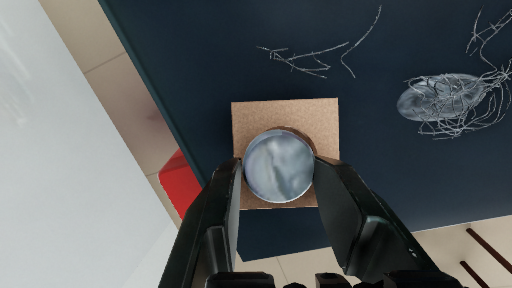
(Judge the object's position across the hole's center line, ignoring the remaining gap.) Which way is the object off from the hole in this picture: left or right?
left
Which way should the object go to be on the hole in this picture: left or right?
right
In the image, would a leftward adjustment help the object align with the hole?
No
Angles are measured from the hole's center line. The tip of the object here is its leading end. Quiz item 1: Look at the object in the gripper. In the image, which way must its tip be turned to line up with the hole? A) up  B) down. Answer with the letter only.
B
